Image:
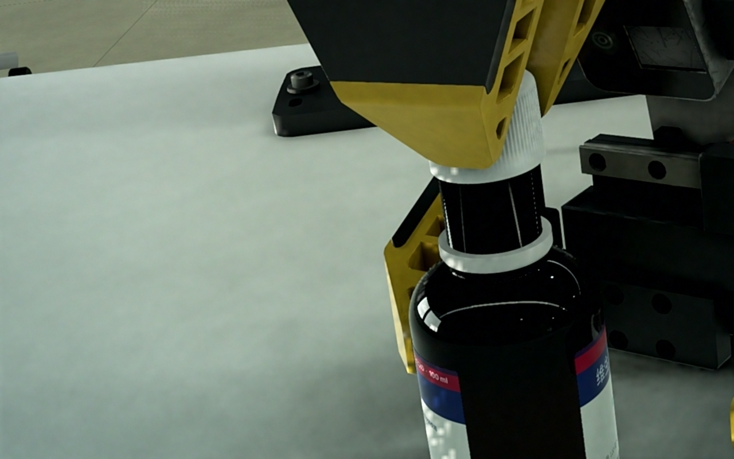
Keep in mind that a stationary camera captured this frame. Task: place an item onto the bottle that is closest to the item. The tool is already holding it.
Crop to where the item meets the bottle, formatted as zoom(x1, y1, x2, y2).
zoom(410, 70, 610, 270)
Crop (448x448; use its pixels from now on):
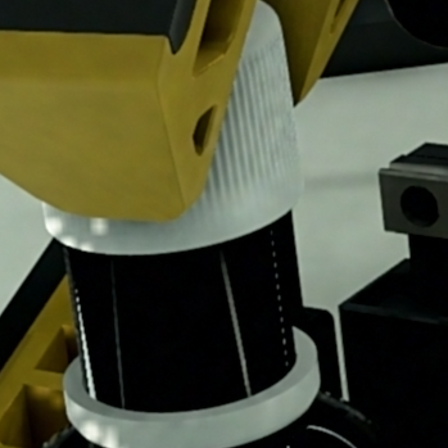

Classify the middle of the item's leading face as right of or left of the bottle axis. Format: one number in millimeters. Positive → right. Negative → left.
0.8

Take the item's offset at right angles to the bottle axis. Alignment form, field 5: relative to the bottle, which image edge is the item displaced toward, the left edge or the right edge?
Right edge

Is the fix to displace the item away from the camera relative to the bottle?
Yes

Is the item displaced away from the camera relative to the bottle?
No
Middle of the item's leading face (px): [174, 204]
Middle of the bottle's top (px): [168, 214]
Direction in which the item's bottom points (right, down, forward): [0.17, 0.91, 0.38]
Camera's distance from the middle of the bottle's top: 38.9 cm
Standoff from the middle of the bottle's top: 2.3 mm
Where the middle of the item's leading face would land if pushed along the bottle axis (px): [177, 224]
